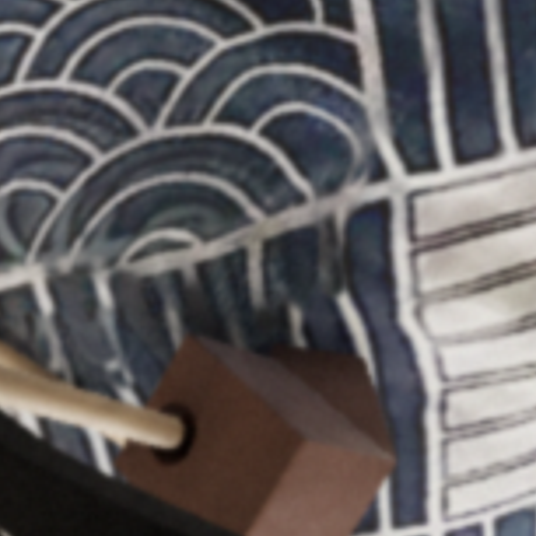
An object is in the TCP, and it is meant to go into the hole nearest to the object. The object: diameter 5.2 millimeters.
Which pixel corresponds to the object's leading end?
(173, 433)

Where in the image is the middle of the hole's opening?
(172, 433)

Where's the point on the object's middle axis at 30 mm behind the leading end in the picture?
(39, 395)

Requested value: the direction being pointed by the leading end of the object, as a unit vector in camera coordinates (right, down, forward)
[0.58, 0.31, 0.75]

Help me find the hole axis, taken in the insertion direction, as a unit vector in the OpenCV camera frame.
[0.69, 0.29, 0.67]

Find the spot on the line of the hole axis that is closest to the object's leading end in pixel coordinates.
(161, 430)

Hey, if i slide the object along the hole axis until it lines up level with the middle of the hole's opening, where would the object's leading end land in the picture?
(183, 435)

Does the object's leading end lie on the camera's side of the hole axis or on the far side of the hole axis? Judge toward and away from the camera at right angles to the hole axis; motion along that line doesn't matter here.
Camera's side

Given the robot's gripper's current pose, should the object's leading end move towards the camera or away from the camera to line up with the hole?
Away

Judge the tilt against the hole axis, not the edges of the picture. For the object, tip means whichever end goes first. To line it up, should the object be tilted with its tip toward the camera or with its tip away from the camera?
Tilt it 7° with its tip toward the camera.

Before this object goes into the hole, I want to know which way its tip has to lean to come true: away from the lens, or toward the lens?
Toward the lens
